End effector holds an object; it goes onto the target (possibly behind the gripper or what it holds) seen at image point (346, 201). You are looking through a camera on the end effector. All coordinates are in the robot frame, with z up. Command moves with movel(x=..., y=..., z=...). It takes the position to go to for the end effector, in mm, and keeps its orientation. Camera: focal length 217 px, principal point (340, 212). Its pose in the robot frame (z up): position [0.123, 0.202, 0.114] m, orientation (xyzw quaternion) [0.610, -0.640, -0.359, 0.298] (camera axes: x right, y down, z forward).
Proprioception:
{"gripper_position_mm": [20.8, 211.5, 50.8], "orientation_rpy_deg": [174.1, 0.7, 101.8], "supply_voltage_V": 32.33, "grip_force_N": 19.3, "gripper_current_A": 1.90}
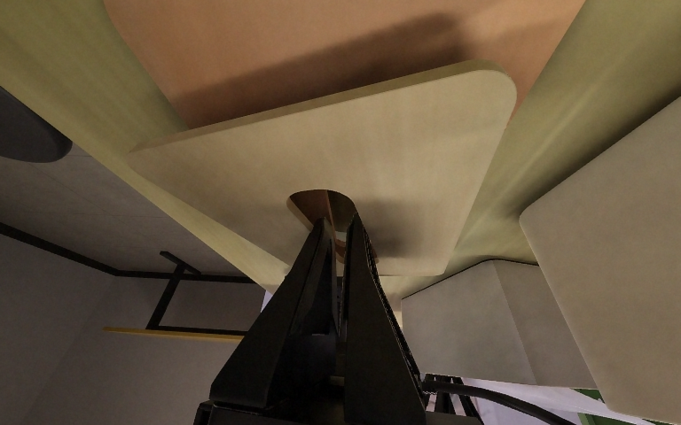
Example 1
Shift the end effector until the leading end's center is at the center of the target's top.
movel(x=32.9, y=210.3, z=38.2)
